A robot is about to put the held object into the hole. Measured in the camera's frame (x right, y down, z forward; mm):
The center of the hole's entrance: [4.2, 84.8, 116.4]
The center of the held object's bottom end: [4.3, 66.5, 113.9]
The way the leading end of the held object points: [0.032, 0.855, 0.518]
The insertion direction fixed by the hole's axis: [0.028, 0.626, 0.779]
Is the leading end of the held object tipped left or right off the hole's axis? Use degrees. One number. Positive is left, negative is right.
0

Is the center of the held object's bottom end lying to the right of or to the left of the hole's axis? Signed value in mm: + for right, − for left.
0.5

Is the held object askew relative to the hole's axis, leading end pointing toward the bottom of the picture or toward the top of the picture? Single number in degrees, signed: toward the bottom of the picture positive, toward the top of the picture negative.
20

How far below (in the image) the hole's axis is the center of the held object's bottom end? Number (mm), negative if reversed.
-12.7
